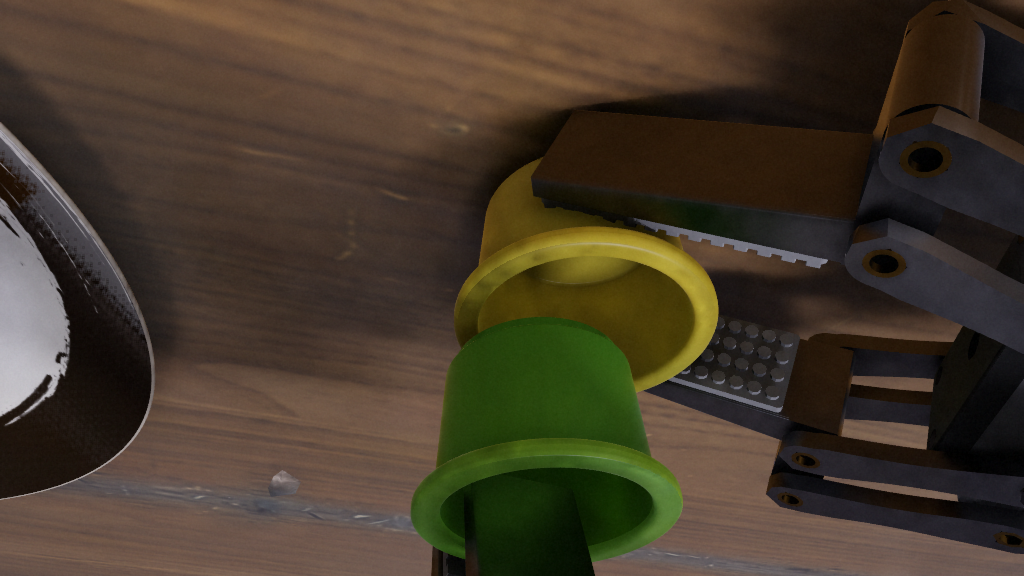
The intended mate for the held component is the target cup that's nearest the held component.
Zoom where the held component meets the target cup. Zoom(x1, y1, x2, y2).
zoom(260, 86, 750, 576)
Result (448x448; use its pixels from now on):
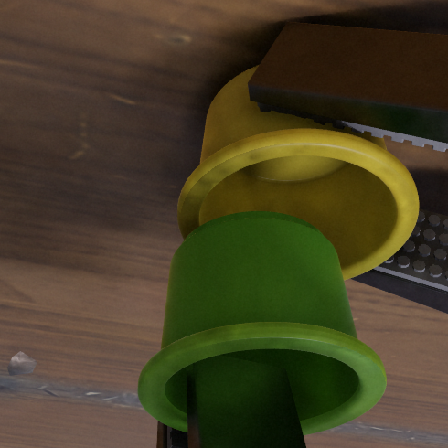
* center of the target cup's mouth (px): [296, 225]
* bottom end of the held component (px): [253, 258]
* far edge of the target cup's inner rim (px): [297, 279]
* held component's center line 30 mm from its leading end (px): [260, 377]
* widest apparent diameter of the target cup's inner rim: 199 px
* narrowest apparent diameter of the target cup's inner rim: 120 px
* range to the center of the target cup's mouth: 14.7 cm
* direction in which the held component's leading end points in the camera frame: [-0.03, -0.75, 0.66]
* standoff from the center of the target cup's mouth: 2 mm
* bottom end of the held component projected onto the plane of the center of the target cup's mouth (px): [253, 251]
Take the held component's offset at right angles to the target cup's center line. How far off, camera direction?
10 mm too far from the camera.
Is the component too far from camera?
Yes
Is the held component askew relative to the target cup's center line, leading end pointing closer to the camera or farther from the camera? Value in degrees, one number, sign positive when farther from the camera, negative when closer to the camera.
0
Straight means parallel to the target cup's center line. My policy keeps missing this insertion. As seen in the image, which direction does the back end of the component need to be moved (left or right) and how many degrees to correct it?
Left, 2 degrees
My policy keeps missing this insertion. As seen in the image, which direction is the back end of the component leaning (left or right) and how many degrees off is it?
Right, 2 degrees
